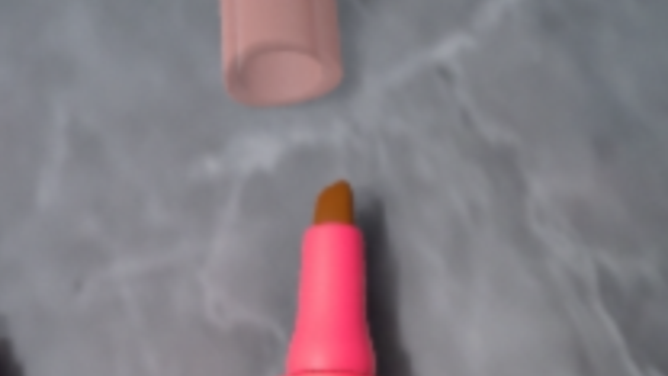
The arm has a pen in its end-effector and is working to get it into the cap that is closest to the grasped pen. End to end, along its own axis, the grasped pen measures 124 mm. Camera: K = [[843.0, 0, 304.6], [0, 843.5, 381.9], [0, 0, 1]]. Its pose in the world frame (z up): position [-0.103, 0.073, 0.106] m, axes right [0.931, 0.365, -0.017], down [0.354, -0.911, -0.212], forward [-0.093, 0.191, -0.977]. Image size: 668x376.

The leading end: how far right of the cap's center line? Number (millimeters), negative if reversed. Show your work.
Leading end at (338, 179), cap at (280, 76)
Gap along the axis ≈ 14.9 mm
Pushed straight in, it lands at (329, 73)
Its miss has a component of 49.4 px right
Scale that way ≈ 7.69 px/mm
Offset = 49.4 / 7.69 = 6.4 mm
=> +6.4
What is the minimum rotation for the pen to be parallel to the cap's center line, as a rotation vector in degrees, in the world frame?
[-1, 0, 6]
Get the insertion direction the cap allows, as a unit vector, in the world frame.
[-0.43, 0.90, 0.01]
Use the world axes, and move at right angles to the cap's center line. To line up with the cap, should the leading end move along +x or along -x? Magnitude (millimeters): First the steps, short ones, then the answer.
Move right ≈ -6.4 mm, along [0.90, 0.43, 0.03]
Move farther from the camera ≈ -0.2 mm, along [0.02, 0.02, -1.00]
x: -6.4 × 0.9 + -0.2 × 0.02 = -5.8 mm
=> -x, 5.8 mm
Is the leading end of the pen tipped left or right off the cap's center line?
Right
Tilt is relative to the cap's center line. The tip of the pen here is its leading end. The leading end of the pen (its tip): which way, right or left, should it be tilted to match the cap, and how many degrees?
Left, 6°
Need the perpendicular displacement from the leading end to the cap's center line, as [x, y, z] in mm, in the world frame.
[-5.8, -2.8, 0.0]
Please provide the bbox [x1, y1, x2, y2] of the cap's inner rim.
[239, 52, 320, 98]
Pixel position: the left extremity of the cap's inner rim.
(239, 80)
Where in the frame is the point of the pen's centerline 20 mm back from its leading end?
(335, 333)
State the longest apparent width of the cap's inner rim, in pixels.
82 px
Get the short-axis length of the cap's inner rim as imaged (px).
46 px
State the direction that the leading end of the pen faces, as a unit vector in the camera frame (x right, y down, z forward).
[0.03, -0.98, 0.19]
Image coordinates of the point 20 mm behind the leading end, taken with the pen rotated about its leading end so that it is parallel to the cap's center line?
(351, 332)
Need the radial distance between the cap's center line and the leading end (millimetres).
6.4 mm
